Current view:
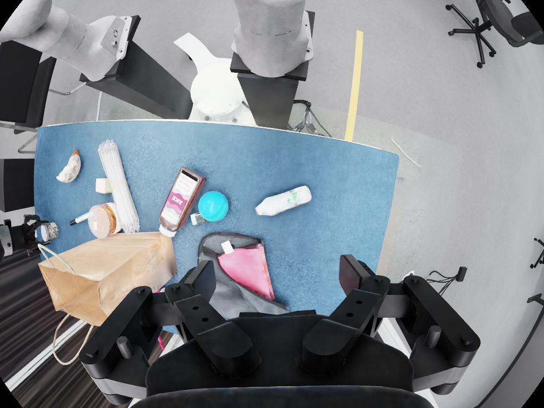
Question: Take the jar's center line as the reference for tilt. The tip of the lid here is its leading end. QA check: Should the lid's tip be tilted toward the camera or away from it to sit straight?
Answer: The tip should be tilted 9° away from the camera.

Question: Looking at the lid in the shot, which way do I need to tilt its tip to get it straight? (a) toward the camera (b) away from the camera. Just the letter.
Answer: b
